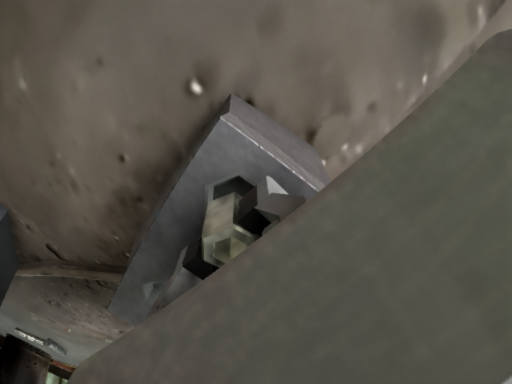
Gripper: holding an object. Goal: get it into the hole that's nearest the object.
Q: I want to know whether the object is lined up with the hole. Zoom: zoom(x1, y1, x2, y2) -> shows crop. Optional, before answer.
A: zoom(170, 160, 290, 280)
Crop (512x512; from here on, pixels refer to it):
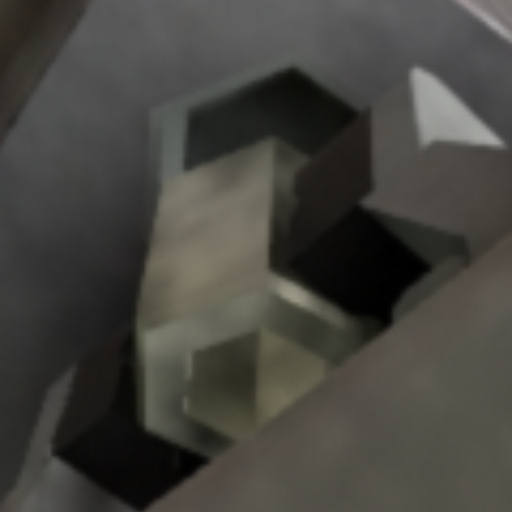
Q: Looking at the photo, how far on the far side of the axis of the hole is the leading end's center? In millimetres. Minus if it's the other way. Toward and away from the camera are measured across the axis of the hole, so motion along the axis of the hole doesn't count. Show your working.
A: Leading end at (265, 240), hole at (278, 199)
Gap along the axis ≈ 2.9 mm
Pushed straight in, it lands at (269, 227)
Its miss has a component of 29.3 px away from the camera
Scale that way ≈ 8.78 px/mm
Offset = 29.3 / 8.78 = 3.3 mm
=> 3.3
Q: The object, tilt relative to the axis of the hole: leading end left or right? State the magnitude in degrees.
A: left, 7°
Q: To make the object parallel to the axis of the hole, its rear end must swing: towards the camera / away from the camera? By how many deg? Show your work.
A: Leading end at (265, 240)
20 mm back along its center line: (259, 375)
If it were straight, that would be at (235, 349)
The difference has a component of 20.2 px away from the camera
At about 9.68 px/mm, that's 20.2 / 9.68 = 2.1 mm
Its rear end leans asin(2.1 / 20) = 6° that way, so its leading end points towards the camera
=> towards, 6°
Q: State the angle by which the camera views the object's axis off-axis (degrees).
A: 35°
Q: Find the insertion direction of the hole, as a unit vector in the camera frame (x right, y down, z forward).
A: [0.05, -0.37, 0.93]
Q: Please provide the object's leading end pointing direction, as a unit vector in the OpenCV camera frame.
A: [-0.05, -0.49, 0.87]
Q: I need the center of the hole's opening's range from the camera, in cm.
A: 10.9 cm
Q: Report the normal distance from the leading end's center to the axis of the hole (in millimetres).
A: 3.3 mm
